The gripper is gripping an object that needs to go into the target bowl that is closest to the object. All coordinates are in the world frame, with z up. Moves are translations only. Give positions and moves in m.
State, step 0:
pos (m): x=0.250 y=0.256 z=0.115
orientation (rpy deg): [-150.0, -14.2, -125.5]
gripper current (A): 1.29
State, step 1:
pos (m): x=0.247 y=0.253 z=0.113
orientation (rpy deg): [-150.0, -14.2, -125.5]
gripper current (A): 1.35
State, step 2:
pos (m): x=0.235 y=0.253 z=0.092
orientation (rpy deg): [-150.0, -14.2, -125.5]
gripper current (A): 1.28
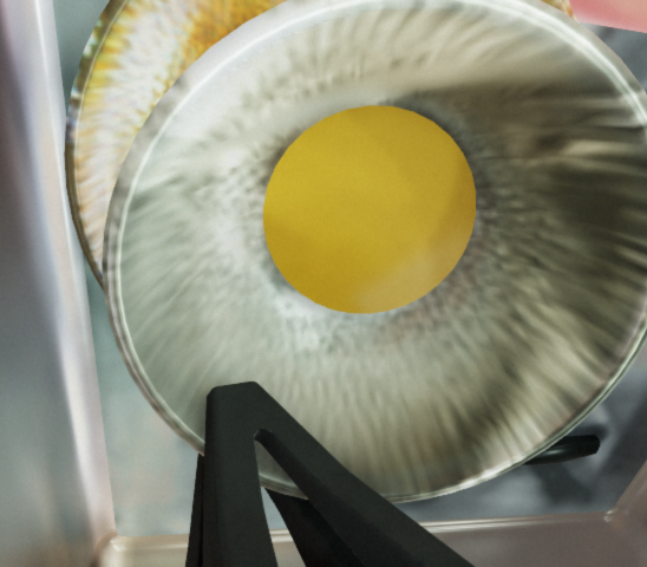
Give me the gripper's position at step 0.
x=0.250 y=0.256 z=0.115

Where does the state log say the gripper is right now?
x=0.235 y=0.253 z=0.092

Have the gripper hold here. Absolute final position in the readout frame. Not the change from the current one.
x=0.235 y=0.253 z=0.092
